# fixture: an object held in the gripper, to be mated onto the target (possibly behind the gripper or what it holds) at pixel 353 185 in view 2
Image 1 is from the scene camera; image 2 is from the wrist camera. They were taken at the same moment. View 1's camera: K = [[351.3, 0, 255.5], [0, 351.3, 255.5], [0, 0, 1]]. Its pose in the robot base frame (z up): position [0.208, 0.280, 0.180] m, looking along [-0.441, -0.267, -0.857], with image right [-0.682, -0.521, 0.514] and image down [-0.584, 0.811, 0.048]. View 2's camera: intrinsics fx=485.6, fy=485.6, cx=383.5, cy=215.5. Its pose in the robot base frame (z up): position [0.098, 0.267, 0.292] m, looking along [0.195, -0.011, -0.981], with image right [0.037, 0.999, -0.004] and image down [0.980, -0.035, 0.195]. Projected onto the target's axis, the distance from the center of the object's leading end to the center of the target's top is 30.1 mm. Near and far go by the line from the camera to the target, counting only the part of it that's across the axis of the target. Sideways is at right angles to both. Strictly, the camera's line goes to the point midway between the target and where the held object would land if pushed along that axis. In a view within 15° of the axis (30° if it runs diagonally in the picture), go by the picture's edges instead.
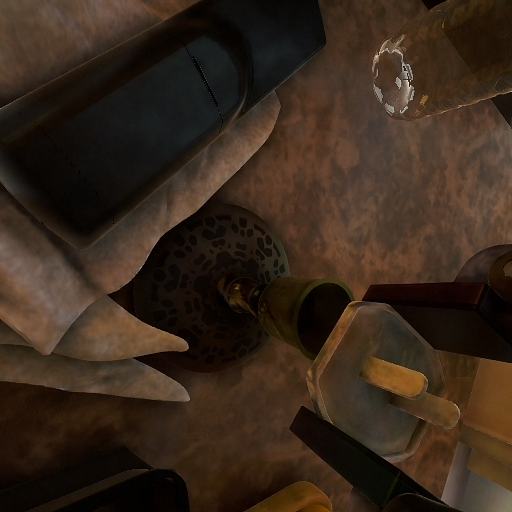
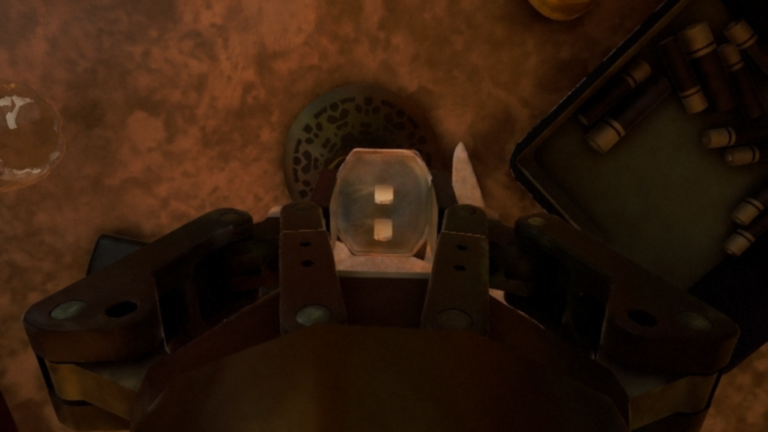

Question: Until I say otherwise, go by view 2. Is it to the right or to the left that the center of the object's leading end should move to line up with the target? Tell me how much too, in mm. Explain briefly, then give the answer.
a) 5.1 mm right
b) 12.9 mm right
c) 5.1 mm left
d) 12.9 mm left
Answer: Leading end at [383, 202], target at [353, 185]
Gap along the axis ≈ 30.1 mm
Pushed straight on, it lands at [384, 190]
Its miss has a component of 30.6 px to the right
Scale that way ≈ 2.37 px/mm
Offset = 30.6 / 2.37 = 12.9 mm
So: d

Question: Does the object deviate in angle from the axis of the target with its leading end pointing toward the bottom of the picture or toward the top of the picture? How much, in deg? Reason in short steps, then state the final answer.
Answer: Leading end at [383, 202]
10 mm back along its center line: [383, 211]
If it were straight, that would be at [383, 207]
The difference has a component of 3.9 px toward the bottom of the picture
At about 2.88 px/mm, that's 3.9 / 2.88 = 1.4 mm
Its tail end leans asin(1.4 / 10) = 8° that way, so its leading end points toward the top of the picture
So: 8 deg up

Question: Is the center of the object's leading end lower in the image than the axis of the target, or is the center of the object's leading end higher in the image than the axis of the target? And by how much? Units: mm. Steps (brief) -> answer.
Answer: Leading end at [383, 202], target at [353, 185]
Gap along the axis ≈ 30.1 mm
Pushed straight on, it lands at [384, 190]
Its miss has a component of 5.3 px toward the bottom of the picture
Scale that way ≈ 2.35 px/mm
Offset = 5.3 / 2.35 = 2.3 mm
So: 2.3 mm lower
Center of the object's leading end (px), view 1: [376, 379]
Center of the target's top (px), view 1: [326, 319]
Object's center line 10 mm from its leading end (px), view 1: [407, 391]
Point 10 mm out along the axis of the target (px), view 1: [347, 325]
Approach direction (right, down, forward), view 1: [-0.51, -0.05, 0.86]
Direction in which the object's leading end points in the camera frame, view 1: [-0.42, 0.04, 0.91]
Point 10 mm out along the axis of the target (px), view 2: [351, 188]
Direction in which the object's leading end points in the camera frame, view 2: [0.00, -0.33, 0.95]
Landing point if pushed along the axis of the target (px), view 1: [304, 348]
